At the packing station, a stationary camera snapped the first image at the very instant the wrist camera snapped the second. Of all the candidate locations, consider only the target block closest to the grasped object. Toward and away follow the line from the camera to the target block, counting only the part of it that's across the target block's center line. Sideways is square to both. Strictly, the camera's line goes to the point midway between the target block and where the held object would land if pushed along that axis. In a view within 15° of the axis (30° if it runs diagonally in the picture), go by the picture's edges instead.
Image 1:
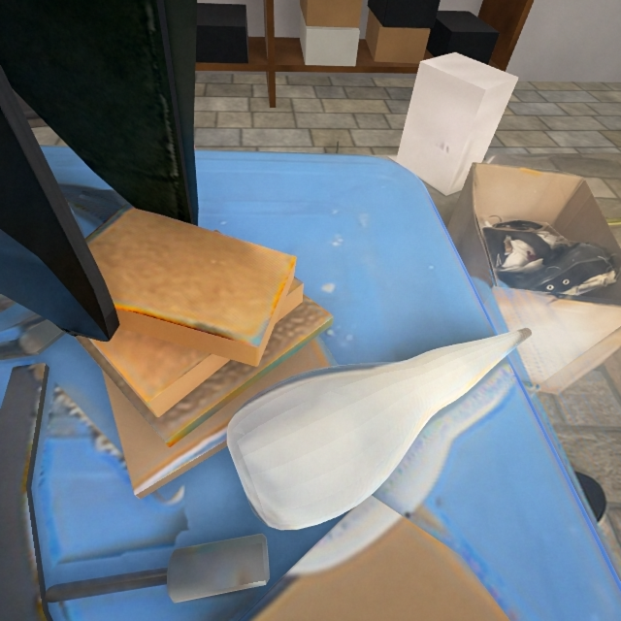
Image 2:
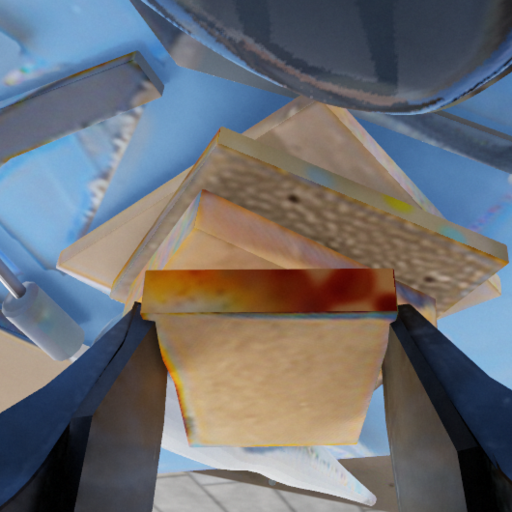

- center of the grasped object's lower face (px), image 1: (182, 290)
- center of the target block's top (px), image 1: (197, 300)
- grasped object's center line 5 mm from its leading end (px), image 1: (180, 276)
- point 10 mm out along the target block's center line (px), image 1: (189, 276)
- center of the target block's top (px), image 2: (283, 329)
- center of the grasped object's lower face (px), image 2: (271, 348)
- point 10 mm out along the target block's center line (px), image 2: (279, 376)
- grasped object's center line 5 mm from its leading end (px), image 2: (271, 374)
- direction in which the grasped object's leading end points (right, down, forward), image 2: [-0.02, -0.76, 0.65]
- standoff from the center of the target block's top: 0.0057 m
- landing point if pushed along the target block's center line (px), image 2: (274, 322)
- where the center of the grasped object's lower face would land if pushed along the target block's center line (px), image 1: (187, 303)
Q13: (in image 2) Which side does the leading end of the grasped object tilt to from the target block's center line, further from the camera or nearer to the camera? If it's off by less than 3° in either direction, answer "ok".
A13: nearer
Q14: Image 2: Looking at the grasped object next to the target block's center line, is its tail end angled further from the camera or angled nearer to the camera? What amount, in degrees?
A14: 4° further
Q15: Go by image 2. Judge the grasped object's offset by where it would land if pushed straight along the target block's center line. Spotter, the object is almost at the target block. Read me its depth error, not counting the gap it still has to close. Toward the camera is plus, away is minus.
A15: +2.1 mm
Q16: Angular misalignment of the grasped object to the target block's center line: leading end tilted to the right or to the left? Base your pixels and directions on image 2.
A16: left
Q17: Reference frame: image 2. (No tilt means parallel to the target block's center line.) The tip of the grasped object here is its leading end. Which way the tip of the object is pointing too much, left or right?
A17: It points too much to the left.
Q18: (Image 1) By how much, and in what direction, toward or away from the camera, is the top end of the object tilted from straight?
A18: 2° away from the camera
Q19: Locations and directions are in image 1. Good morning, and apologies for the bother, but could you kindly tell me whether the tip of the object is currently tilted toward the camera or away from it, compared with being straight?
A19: Toward
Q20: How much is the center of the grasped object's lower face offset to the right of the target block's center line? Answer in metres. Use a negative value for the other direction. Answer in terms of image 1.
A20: -0.0028
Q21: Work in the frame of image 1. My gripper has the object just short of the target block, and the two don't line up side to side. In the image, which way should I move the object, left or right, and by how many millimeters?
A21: Right, 2.8 mm
